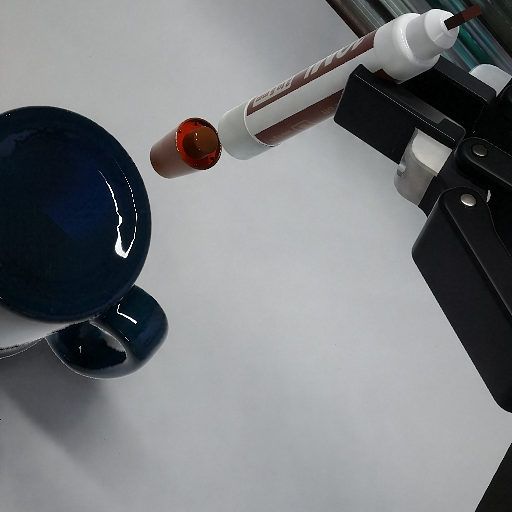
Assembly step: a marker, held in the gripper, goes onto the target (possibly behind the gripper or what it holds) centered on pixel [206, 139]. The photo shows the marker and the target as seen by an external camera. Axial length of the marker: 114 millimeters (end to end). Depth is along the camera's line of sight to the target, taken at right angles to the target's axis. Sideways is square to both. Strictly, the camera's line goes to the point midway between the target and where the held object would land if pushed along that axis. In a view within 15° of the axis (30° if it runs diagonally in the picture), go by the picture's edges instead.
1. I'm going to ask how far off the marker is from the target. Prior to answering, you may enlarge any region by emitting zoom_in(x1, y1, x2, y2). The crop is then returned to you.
zoom_in(170, 80, 300, 210)
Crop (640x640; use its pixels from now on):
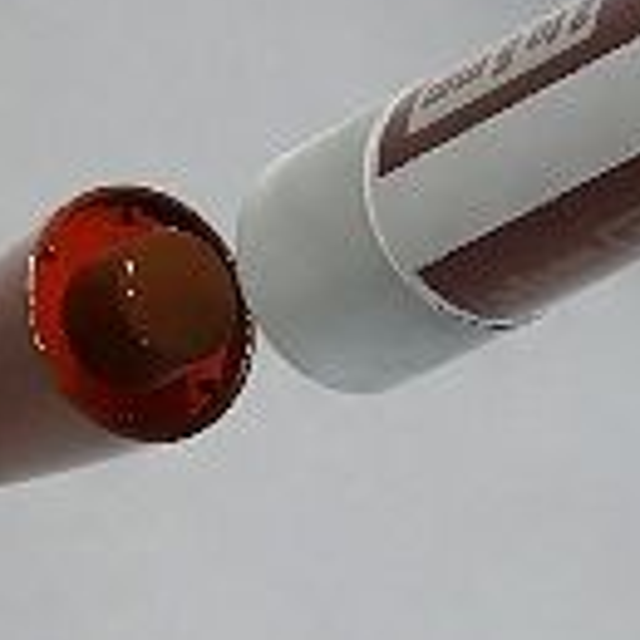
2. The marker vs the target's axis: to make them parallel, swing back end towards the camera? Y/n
Yes
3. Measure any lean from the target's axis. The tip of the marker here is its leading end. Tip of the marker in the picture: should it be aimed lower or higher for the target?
higher
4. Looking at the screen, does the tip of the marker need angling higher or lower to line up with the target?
Higher
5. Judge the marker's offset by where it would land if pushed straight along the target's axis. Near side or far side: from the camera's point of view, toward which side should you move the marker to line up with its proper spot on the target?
Near side
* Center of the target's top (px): [181, 293]
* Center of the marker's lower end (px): [340, 272]
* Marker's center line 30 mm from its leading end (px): [599, 135]
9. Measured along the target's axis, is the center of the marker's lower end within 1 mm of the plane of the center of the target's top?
No
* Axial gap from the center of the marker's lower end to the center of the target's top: 16.7 mm
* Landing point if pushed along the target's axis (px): [214, 332]
